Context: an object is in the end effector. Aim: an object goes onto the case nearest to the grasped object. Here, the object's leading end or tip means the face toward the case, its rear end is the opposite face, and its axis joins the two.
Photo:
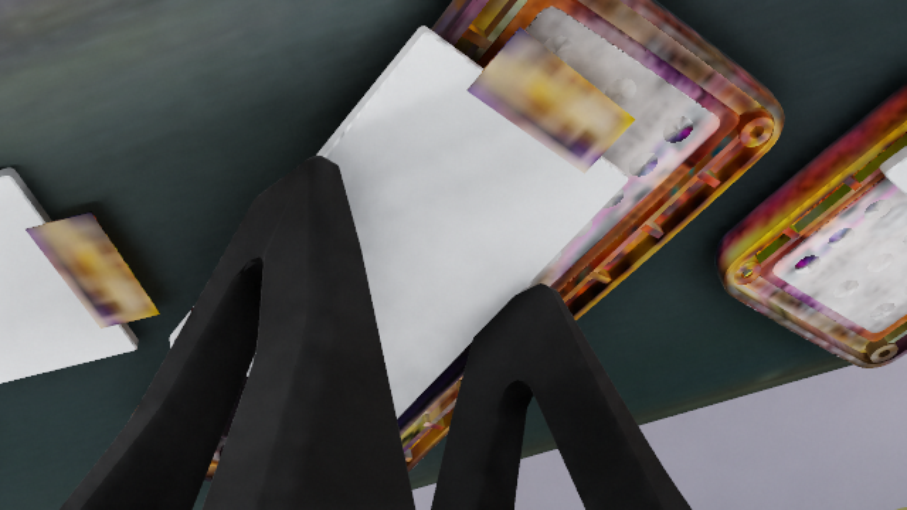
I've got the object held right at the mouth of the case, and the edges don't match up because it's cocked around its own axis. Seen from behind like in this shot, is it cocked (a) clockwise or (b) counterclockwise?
a
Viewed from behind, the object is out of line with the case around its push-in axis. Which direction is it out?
Clockwise
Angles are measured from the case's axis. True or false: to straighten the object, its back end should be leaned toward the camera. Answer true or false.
false
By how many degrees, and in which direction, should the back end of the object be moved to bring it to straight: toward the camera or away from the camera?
5°, away from the camera
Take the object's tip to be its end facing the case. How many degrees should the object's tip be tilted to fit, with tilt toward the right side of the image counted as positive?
9°
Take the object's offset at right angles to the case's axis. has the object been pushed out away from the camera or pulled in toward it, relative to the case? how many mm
pulled in toward the camera, 19.8 mm
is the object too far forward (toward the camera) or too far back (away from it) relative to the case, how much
too far forward, 19.8 mm
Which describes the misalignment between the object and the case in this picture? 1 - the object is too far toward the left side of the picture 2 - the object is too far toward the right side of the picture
1
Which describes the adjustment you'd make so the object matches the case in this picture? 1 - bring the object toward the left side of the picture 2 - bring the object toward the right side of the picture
2
